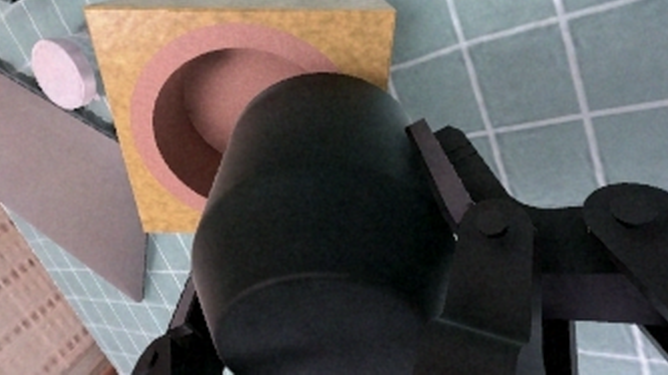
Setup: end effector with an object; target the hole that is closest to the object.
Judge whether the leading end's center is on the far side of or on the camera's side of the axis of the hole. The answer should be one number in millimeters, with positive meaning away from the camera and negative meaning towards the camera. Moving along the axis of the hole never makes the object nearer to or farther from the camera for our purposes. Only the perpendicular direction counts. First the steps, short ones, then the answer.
Leading end at (323, 160), hole at (247, 138)
Gap along the axis ≈ 5.3 mm
Pushed straight in, it lands at (323, 152)
Its miss has a component of 2.1 px away from the camera
Scale that way ≈ 2.02 px/mm
Offset = 2.1 / 2.02 = 1.0 mm
So: +1.0
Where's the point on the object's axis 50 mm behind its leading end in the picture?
(323, 276)
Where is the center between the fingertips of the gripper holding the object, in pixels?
(323, 191)
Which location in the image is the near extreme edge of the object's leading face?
(343, 73)
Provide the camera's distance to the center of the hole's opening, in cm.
13.7 cm
